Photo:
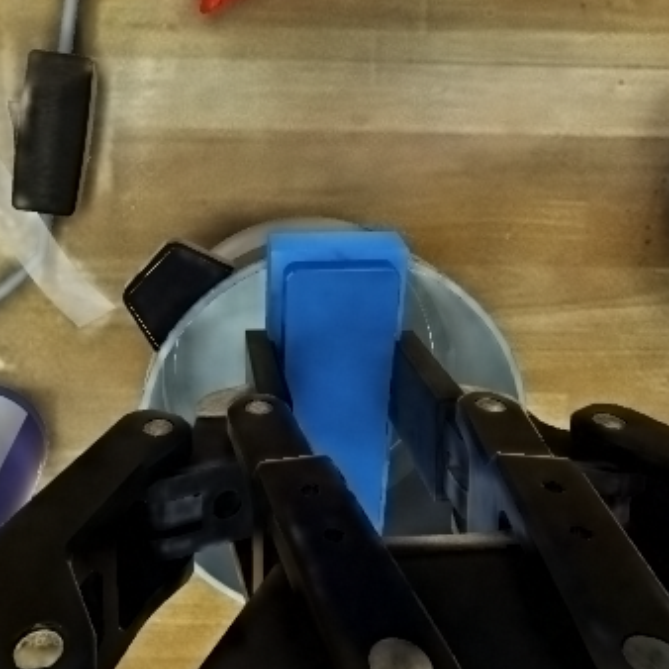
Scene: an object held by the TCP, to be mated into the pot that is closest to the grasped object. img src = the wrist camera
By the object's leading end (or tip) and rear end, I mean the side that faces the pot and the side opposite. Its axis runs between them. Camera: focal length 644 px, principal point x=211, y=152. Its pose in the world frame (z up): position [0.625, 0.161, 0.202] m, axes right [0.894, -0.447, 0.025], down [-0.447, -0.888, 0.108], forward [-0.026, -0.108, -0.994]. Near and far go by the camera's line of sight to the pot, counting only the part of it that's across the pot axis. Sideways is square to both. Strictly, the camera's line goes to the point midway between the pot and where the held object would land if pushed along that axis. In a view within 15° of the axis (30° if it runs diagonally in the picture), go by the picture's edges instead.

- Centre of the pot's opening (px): x=333, y=440
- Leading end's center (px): x=323, y=397
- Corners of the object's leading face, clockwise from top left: x=267, y=233, x=396, y=230, x=370, y=534, x=260, y=537
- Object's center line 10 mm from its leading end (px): x=330, y=423
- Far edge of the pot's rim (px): x=396, y=601
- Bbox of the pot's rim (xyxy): [148, 255, 519, 611]
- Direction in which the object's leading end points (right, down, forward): [-0.02, -0.30, 0.95]
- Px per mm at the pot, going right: 3.2
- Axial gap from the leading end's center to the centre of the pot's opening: 28.7 mm
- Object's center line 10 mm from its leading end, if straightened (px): x=331, y=416
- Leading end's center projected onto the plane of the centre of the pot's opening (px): x=304, y=352

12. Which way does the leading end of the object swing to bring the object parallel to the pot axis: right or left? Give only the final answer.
Left

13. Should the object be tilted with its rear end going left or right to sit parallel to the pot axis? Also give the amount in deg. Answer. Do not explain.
4 degrees right

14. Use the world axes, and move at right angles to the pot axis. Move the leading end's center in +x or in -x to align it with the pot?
-x

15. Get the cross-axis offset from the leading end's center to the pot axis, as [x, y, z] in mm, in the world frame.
[-4.5, -30.1, 0.0]

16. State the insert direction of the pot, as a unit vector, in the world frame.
[0.00, 0.00, -1.00]

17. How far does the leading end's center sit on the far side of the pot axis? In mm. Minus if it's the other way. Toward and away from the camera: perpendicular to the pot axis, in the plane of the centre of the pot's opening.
-30.4

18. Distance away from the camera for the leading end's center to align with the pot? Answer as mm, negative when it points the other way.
+30.4

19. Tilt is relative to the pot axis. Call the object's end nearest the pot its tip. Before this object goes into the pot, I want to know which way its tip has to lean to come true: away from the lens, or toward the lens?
Away from the lens

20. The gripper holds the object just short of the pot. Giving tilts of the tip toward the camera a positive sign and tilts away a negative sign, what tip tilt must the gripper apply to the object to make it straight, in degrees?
-11°
